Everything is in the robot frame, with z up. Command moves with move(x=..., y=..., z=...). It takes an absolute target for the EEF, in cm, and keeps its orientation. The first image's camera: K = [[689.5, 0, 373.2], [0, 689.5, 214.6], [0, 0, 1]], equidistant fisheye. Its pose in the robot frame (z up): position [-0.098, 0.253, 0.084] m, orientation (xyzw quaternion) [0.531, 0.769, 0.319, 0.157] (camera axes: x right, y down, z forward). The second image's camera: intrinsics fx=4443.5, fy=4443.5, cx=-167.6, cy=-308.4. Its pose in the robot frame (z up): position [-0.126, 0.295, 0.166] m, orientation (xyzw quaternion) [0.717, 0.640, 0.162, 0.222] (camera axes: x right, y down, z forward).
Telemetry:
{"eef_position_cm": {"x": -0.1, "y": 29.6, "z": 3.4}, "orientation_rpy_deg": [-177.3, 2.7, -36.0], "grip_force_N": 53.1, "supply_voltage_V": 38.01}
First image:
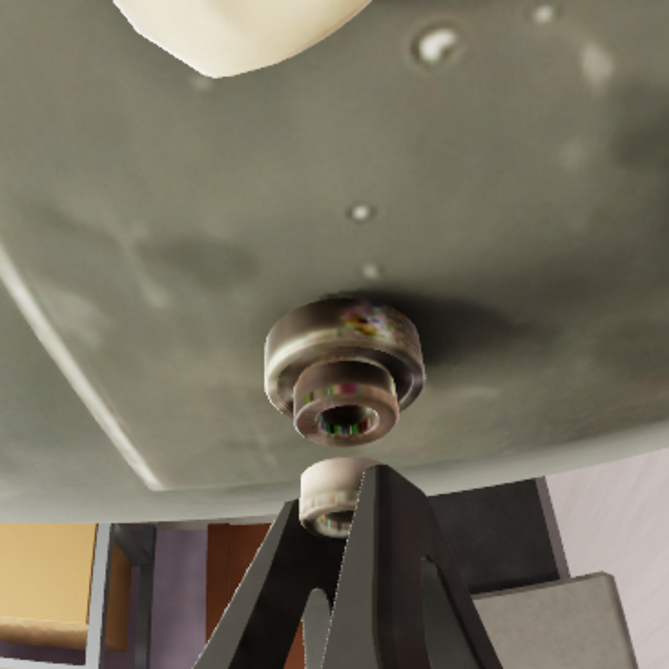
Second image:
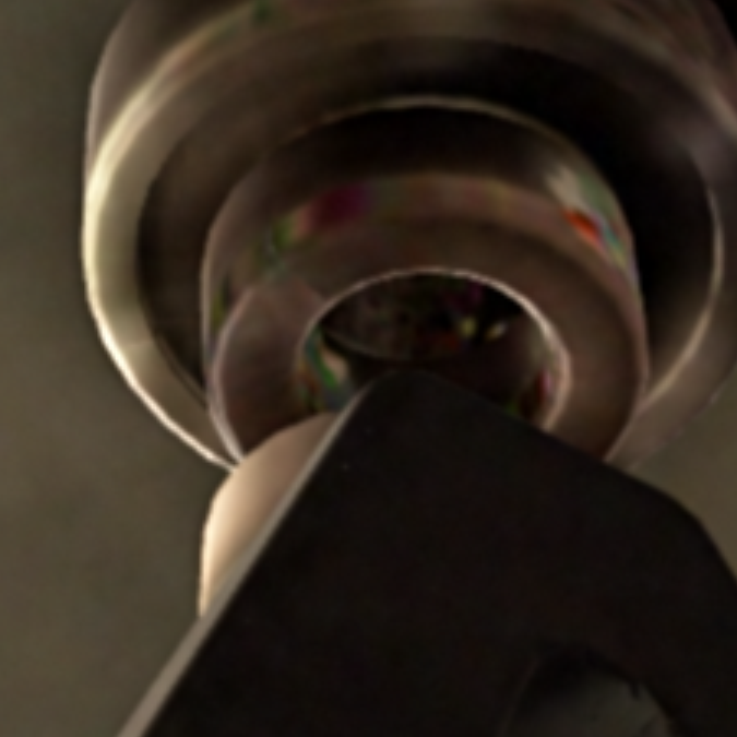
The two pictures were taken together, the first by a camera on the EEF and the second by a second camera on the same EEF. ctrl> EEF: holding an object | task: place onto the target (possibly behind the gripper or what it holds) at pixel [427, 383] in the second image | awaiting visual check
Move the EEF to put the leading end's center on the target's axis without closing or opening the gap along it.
move(x=0.1, y=29.7, z=3.4)
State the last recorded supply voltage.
38.01 V
